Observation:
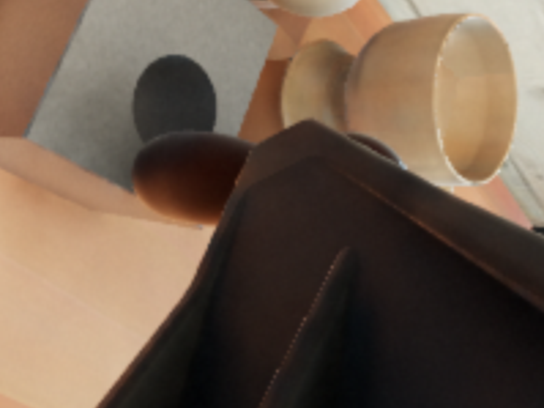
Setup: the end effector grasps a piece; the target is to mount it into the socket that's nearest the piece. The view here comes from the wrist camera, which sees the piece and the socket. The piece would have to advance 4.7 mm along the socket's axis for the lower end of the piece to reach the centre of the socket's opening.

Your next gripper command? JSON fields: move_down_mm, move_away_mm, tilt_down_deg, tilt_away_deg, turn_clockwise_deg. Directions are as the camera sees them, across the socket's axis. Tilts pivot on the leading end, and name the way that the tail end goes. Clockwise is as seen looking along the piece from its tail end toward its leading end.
{"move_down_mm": -15.1, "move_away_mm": 5.5, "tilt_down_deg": 1, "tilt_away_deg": 13, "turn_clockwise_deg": 0}
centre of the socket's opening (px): x=176, y=107
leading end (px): x=167, y=174
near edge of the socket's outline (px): x=132, y=103
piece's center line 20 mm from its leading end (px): x=208, y=178
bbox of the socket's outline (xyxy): [132, 54, 216, 160]
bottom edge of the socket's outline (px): x=174, y=160
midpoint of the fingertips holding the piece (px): x=325, y=167
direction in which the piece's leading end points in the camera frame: [-0.53, 0.01, 0.85]
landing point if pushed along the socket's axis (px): x=154, y=172
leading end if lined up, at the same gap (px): x=189, y=107
